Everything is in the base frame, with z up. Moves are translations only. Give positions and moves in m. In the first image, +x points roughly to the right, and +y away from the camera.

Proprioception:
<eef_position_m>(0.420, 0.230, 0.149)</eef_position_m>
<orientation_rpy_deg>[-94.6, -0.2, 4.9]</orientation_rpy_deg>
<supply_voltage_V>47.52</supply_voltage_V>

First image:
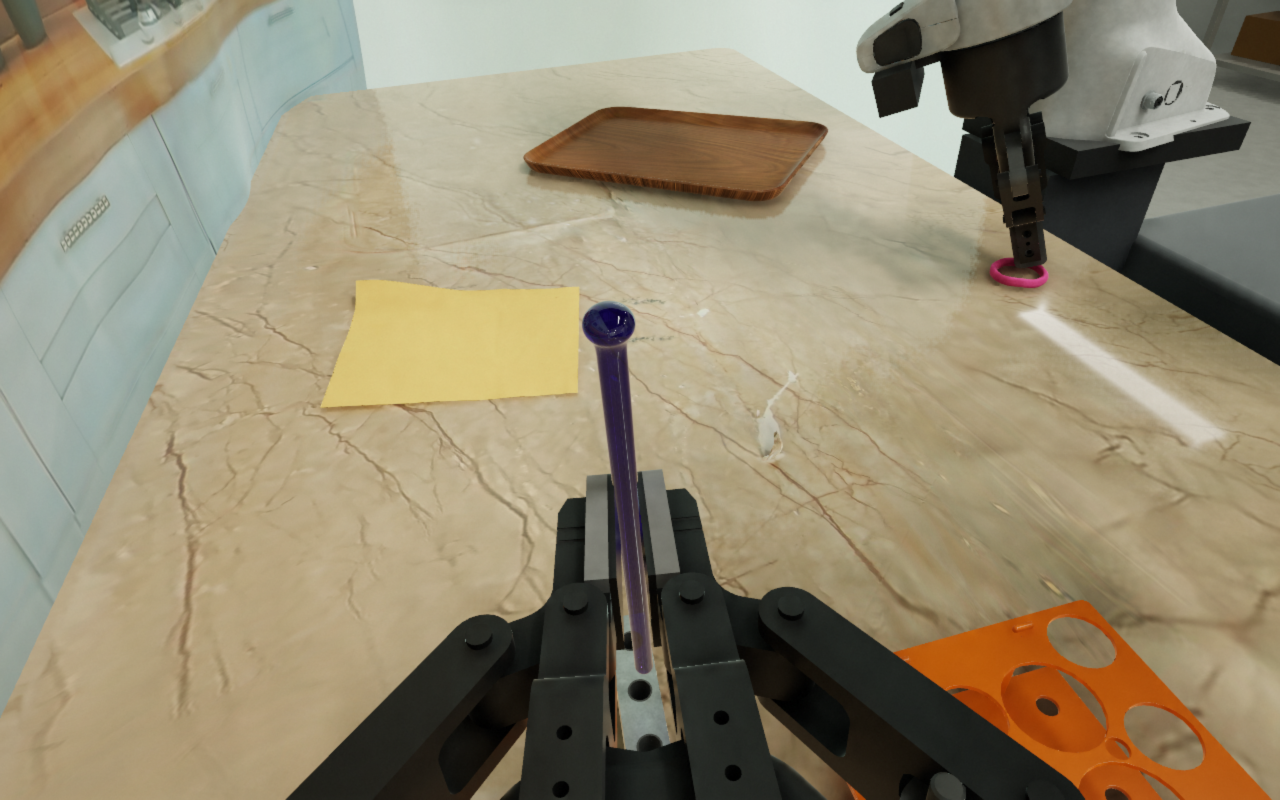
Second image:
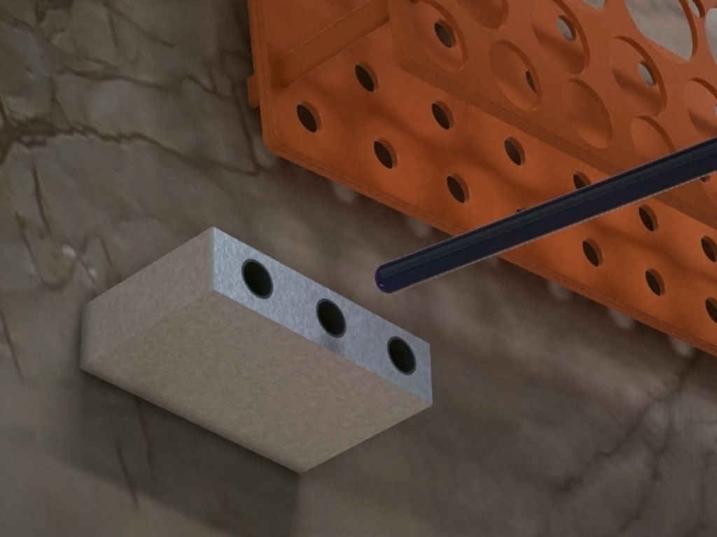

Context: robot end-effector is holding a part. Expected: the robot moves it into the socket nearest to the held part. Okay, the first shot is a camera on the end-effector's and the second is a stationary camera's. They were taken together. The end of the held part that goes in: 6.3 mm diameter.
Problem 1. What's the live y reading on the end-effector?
0.230 m
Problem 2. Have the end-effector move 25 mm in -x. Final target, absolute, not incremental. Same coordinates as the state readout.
(0.395, 0.230, 0.149)
